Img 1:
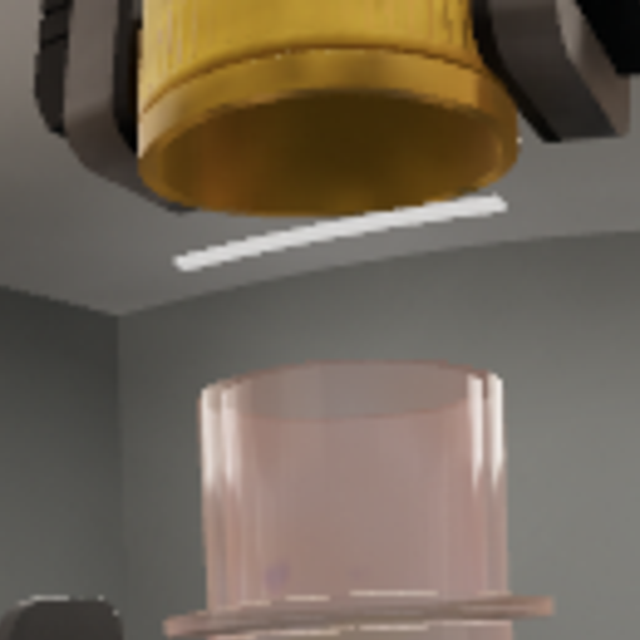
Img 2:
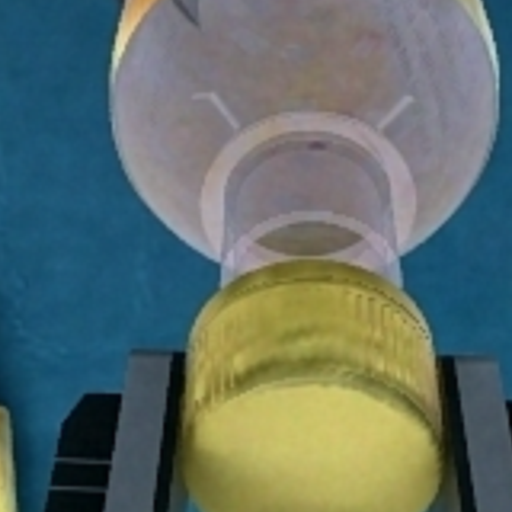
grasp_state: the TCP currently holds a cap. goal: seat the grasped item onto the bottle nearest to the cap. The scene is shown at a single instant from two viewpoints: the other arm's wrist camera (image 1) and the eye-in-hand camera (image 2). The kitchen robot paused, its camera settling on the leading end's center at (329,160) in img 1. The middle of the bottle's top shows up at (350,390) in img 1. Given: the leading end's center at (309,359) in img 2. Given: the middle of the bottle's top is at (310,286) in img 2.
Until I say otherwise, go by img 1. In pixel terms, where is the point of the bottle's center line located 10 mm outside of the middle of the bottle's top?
(348,285)
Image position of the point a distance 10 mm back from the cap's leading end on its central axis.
(327,64)
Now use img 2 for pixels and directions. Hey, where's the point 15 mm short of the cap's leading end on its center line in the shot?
(311,442)
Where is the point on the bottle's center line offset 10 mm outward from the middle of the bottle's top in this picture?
(311,331)
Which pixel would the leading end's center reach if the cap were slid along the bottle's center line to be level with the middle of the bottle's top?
(308,261)
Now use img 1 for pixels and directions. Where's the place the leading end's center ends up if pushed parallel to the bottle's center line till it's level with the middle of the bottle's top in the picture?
(332,381)
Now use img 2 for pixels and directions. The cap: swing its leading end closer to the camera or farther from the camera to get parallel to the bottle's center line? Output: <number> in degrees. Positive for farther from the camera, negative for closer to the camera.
-0.5
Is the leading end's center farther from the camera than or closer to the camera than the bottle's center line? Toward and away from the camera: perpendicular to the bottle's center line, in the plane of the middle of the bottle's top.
Closer
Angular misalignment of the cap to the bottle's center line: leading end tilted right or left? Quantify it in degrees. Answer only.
0.2 deg left
